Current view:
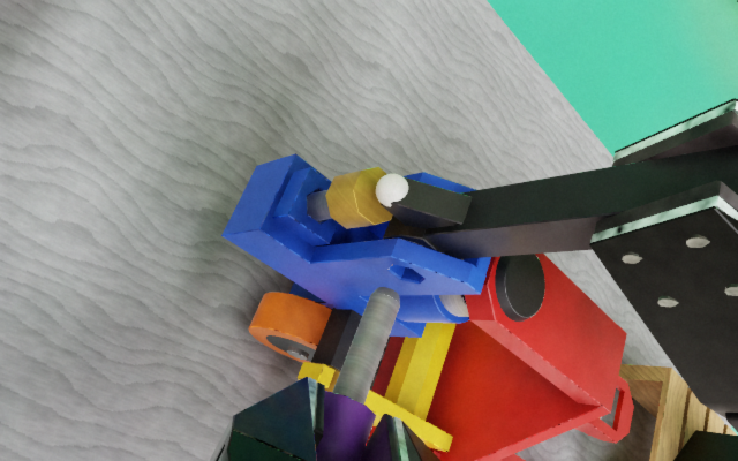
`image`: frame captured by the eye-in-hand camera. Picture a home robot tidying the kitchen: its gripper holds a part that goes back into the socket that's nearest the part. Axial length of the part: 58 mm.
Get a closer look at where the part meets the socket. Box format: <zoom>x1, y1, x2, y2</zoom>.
<zoom>270, 220, 470, 420</zoom>
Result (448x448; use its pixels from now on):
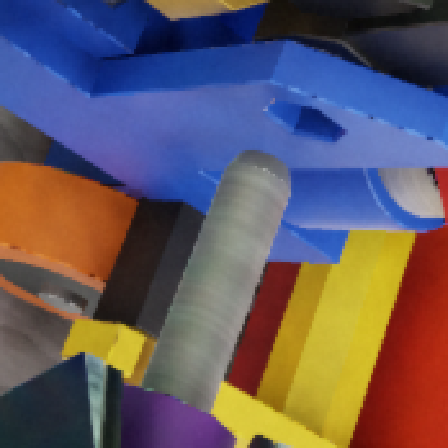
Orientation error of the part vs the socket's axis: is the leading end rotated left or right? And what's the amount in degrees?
0 deg
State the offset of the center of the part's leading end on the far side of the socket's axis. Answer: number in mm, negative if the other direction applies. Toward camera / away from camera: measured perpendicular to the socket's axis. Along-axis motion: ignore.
0
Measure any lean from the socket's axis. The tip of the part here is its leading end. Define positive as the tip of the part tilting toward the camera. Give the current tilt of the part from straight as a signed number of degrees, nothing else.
-5
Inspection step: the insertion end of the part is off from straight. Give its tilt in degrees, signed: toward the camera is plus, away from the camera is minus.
-5°
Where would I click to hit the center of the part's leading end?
(264, 163)
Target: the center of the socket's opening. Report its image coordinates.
(304, 121)
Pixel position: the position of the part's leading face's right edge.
(294, 174)
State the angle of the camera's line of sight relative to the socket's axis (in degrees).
70
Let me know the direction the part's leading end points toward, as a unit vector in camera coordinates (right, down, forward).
[0.34, -0.82, 0.46]
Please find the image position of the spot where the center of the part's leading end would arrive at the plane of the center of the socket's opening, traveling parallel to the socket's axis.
(284, 112)
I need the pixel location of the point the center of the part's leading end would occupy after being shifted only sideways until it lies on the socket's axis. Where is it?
(285, 172)
